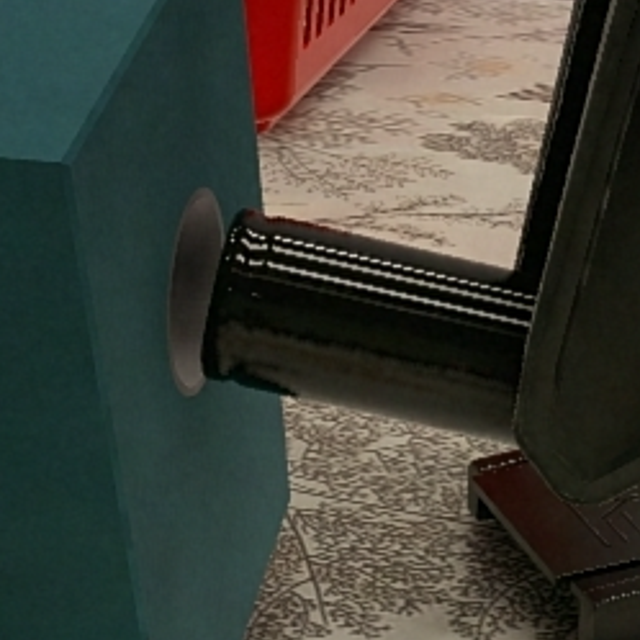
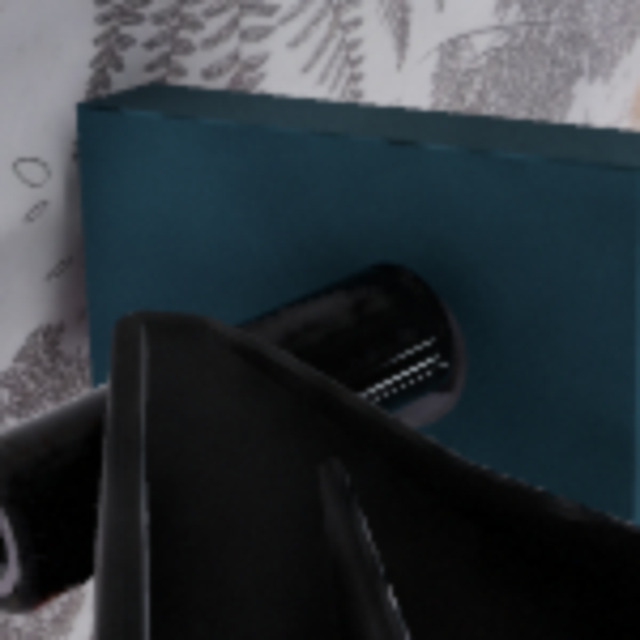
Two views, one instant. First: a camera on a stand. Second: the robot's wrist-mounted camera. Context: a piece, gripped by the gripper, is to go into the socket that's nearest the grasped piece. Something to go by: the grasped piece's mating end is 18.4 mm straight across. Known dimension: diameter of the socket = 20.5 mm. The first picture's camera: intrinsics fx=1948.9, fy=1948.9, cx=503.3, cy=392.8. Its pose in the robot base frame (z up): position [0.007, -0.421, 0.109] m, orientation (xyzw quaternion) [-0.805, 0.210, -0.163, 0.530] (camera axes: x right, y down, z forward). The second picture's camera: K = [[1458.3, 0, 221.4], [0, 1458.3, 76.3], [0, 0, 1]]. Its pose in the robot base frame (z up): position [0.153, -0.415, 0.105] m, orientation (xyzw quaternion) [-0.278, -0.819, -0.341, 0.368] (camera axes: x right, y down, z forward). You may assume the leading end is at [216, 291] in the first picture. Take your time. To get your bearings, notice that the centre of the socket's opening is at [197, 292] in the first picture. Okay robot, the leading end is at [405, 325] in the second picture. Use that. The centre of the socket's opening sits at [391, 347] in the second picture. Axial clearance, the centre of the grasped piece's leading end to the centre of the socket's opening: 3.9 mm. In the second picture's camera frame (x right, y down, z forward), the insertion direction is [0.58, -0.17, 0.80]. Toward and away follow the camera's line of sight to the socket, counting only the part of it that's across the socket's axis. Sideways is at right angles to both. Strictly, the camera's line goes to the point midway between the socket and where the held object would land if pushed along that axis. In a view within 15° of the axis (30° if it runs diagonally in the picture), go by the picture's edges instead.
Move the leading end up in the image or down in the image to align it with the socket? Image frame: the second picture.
Down
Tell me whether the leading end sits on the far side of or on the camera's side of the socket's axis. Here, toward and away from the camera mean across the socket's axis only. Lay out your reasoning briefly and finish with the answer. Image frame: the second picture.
The second picture: leading end at [405, 325], socket at [391, 347]
The first picture: leading end at [216, 291], socket at [197, 292]
Let g be the gap along the axis, d the offset away from the second picture's camera, and s the offset downward in the second picture
s ≈ -1.4 mm
In the second picture it looks -3.2 mm out along the axis: 0.58 g + 0.82 d = -3.2
In the first picture it looks 1.9 mm out along the axis: 0.96 g + 0.26 d + 0.07 s = 1.9
Solving: g = 3.9 mm, d = -6.6 mm
So: Camera's side
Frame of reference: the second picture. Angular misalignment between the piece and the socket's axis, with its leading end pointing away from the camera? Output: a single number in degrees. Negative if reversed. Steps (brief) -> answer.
Leading end at [405, 325]
50 mm back along its center line: [106, 473]
If it were straight, that would be at [180, 470]
The difference has a component of 75.3 px away from the camera
At about 6.51 px/mm, that's 75.3 / 6.51 = 11.6 mm
Its tail end leans asin(11.6 / 50) = 13° that way, so its leading end points towards the camera
So: -13
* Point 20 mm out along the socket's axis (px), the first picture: [378, 308]
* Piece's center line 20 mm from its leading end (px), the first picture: [402, 333]
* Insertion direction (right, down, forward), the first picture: [-0.99, -0.09, 0.11]
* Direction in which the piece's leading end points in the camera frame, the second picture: [0.75, -0.22, 0.63]
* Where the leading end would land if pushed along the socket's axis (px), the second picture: [419, 316]
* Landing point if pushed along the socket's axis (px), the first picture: [180, 288]
